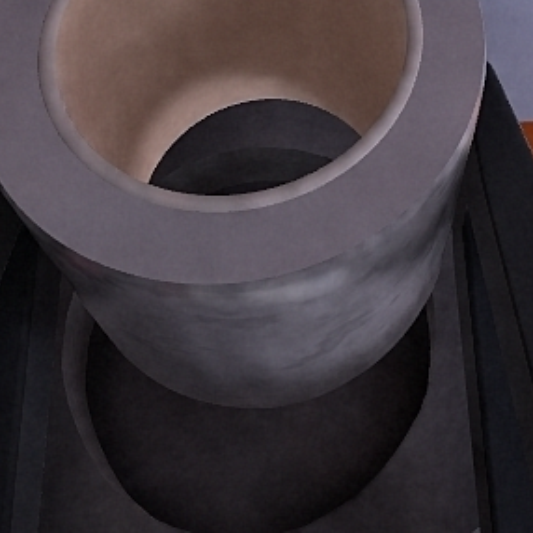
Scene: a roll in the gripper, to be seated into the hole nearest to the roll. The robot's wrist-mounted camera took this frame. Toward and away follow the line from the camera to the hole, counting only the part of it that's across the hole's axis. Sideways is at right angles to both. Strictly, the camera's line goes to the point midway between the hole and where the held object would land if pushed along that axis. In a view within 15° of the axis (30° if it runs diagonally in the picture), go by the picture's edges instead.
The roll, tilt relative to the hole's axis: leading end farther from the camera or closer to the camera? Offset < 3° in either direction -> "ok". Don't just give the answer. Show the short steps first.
Leading end at [266, 210]
30 mm back along its center line: [245, 96]
If it were straight, that would be at [240, 98]
The difference has a component of 0.6 px farther from the camera
At about 8.8 px/mm, that's 0.6 / 8.8 = 0.1 mm
Its tail end leans asin(0.1 / 30) = 0° that way
Final answer: ok
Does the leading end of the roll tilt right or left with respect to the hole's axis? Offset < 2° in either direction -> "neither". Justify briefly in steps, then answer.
Leading end at [266, 210]
30 mm back along its center line: [245, 96]
If it were straight, that would be at [240, 98]
The difference has a component of 6.0 px right
At about 10.12 px/mm, that's 6.0 / 10.12 = 0.6 mm
Its tail end leans asin(0.6 / 30) = 1° that way, so its leading end points left
Final answer: neither
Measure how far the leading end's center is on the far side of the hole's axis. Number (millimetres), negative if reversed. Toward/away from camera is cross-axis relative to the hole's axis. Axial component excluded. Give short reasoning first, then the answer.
Leading end at [266, 210], hole at [251, 318]
Gap along the axis ≈ 21.0 mm
Pushed straight in, it lands at [278, 265]
Its miss has a component of 40.8 px farther from the camera
Scale that way ≈ 7.07 px/mm
Offset = 40.8 / 7.07 = 5.8 mm
Final answer: 5.8
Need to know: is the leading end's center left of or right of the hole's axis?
Right
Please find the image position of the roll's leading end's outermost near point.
[322, 397]
